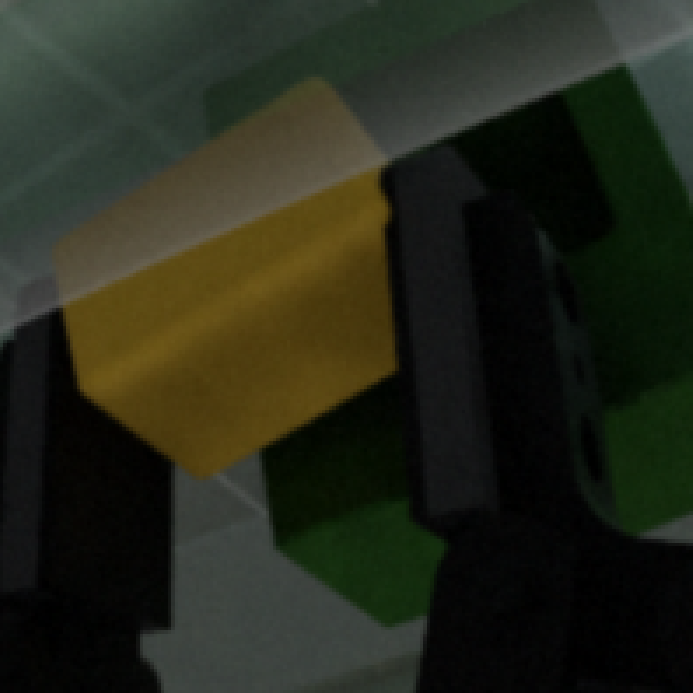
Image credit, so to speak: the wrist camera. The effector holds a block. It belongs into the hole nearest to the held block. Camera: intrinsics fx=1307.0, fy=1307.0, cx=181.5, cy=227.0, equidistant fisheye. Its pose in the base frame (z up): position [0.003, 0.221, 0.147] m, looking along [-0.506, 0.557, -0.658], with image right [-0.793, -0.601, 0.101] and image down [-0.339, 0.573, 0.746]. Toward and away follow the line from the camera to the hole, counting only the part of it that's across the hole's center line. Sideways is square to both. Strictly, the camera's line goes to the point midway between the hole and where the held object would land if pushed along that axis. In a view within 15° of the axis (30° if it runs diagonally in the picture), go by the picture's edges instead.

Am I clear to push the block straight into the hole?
Not yet. Turn the block 8.0° clockwise, as seen from its rear end. Move the block 20.8 mm right and 4.0 mm farther from the camera. Then guide it straight in.
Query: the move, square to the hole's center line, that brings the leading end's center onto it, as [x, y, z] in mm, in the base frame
[-6.6, -16.9, -10.9]
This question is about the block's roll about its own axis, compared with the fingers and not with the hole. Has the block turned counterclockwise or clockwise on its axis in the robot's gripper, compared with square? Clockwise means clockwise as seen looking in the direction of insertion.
Counterclockwise
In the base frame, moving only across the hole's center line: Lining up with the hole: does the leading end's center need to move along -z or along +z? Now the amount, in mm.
10.9 mm -z
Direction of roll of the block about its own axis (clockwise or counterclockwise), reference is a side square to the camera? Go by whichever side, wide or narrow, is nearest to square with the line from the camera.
Clockwise
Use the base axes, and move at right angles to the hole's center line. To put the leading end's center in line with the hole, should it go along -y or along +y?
-y
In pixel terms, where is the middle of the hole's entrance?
[447, 219]
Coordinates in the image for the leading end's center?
[310, 336]
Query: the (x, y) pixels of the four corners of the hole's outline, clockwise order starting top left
[294, 211], [559, 85], [620, 230], [326, 360]
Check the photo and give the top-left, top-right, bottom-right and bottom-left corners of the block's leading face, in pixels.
[161, 343], [412, 189], [481, 328], [201, 489]
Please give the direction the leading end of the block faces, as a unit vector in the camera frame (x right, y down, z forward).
[0.54, 0.53, 0.66]
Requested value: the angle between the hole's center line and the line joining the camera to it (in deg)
40.4
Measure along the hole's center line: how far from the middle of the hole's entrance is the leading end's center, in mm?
4.4 mm
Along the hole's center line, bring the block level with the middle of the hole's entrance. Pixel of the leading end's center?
[327, 354]
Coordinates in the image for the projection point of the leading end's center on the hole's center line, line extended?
[432, 199]
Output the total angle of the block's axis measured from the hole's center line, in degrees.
1.2
